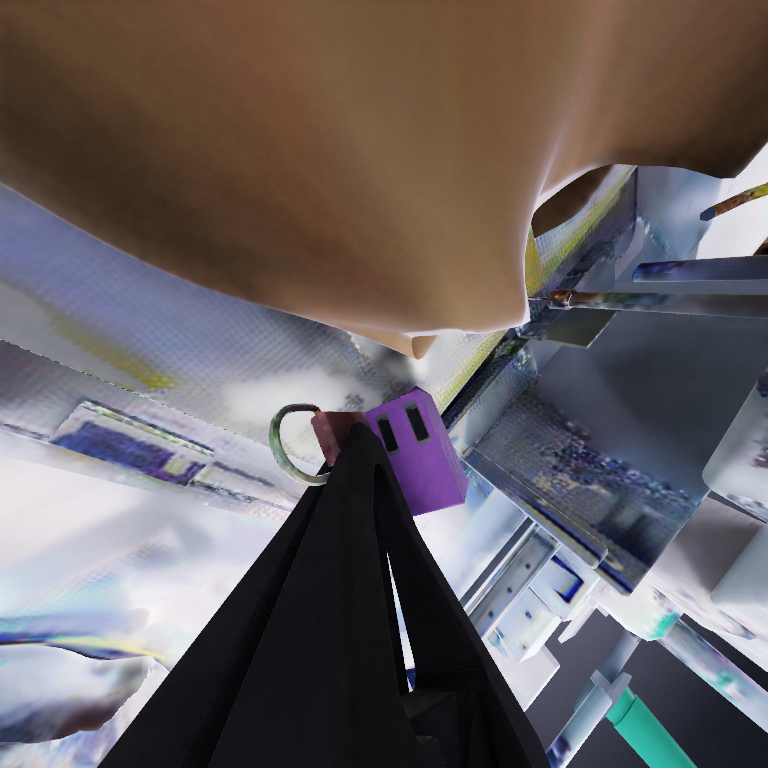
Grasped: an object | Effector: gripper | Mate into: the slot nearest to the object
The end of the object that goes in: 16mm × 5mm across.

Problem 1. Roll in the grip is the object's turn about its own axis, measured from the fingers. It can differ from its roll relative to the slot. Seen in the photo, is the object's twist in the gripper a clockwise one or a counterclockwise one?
It's a counterclockwise twist.
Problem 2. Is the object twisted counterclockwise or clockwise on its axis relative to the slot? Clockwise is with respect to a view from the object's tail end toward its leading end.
counterclockwise
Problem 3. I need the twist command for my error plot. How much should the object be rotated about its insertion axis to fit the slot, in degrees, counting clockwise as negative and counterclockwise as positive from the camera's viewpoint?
-7°
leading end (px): (367, 430)
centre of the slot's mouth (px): (387, 434)
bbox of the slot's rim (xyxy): [376, 415, 398, 452]
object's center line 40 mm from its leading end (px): (294, 444)
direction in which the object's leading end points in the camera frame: [0.39, 0.10, 0.92]
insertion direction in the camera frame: [0.39, 0.13, 0.91]
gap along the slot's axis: 21.3 mm
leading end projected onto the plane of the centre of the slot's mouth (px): (387, 427)
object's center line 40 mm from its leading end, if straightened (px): (294, 440)
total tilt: 1°
